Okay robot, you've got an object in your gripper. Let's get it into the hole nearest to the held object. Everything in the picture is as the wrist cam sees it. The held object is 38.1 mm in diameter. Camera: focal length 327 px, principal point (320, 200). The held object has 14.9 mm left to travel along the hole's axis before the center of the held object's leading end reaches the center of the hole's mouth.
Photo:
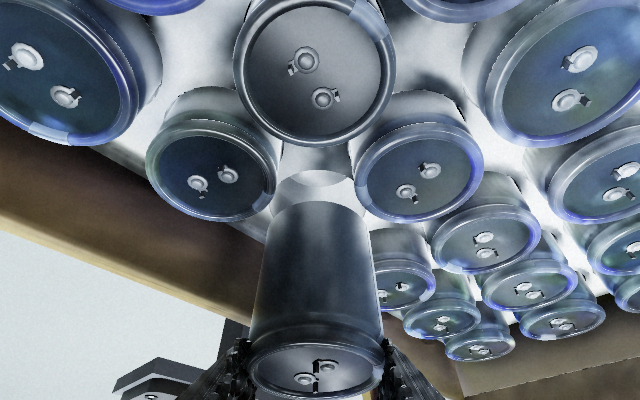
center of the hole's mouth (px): (318, 207)
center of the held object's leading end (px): (318, 236)
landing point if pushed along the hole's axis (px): (318, 208)
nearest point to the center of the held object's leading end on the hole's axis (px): (317, 236)
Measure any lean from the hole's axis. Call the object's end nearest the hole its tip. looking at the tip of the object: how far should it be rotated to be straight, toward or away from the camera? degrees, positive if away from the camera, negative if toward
-4°
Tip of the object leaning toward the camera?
No
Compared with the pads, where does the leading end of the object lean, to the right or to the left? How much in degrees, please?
1° left
